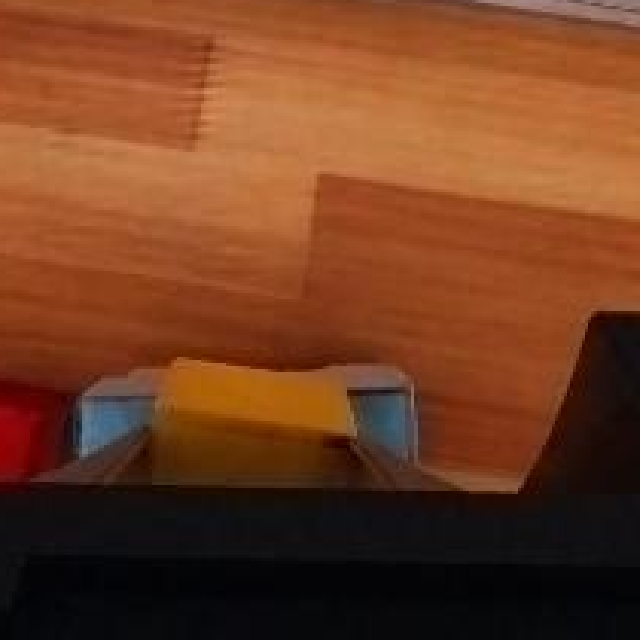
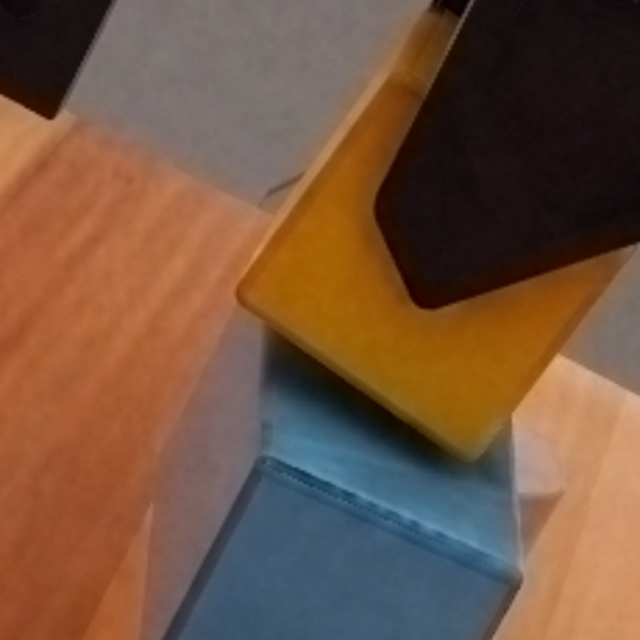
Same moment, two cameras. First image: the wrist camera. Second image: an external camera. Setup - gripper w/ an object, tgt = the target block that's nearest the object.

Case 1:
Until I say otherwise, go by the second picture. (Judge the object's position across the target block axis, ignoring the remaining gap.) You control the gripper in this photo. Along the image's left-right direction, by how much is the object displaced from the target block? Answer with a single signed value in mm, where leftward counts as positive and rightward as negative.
+5 mm

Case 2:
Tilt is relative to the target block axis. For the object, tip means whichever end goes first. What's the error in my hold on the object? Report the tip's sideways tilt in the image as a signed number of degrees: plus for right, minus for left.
-8°

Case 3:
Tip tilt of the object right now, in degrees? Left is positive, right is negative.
+8°

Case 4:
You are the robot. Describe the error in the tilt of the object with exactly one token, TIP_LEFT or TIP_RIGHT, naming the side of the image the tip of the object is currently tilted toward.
TIP_LEFT

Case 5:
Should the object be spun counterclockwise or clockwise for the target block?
Counterclockwise

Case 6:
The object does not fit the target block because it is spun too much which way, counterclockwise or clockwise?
clockwise

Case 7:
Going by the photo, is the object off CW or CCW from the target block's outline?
It's off 9° CW.
